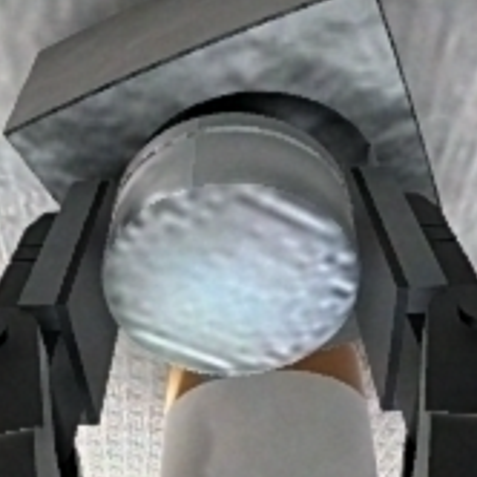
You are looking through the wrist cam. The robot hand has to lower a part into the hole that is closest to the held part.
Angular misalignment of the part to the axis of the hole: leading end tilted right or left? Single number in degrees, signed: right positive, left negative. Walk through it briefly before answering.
Leading end at (232, 218)
10 mm back along its center line: (234, 254)
If it were straight, that would be at (234, 259)
The difference has a component of 0.3 px left
At about 6.21 px/mm, that's 0.3 / 6.21 = 0.0 mm
Its rear end leans asin(0.0 / 10) = 0° that way
So: 0

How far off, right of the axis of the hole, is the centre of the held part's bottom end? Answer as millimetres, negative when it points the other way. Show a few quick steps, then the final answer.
Leading end at (232, 218), hole at (255, 200)
Gap along the axis ≈ 4.9 mm
Pushed straight in, it lands at (232, 200)
Its miss has a component of 23.3 px left
Scale that way ≈ 5.6 px/mm
Offset = 23.3 / 5.6 = 4.2 mm
So: -4.2

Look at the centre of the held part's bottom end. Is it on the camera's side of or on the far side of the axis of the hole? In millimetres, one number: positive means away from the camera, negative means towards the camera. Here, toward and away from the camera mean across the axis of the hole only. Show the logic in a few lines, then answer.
Leading end at (232, 218), hole at (255, 200)
Gap along the axis ≈ 4.9 mm
Pushed straight in, it lands at (232, 200)
Its miss has a component of 1.9 px towards the camera
Scale that way ≈ 4.27 px/mm
Offset = 1.9 / 4.27 = 0.4 mm
So: -0.4

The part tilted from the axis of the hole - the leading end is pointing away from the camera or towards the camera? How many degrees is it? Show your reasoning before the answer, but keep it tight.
Leading end at (232, 218)
10 mm back along its center line: (234, 254)
If it were straight, that would be at (234, 259)
The difference has a component of 5.0 px towards the camera
At about 4.37 px/mm, that's 5.0 / 4.37 = 1.1 mm
Its rear end leans asin(1.1 / 10) = 6° that way, so its leading end points away from the camera
So: away, 6°
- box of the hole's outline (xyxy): [127, 90, 381, 286]
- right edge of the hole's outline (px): (380, 193)
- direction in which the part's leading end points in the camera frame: [-0.03, -0.61, 0.79]
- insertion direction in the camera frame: [-0.04, -0.69, 0.72]
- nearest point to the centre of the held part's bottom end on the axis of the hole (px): (257, 219)
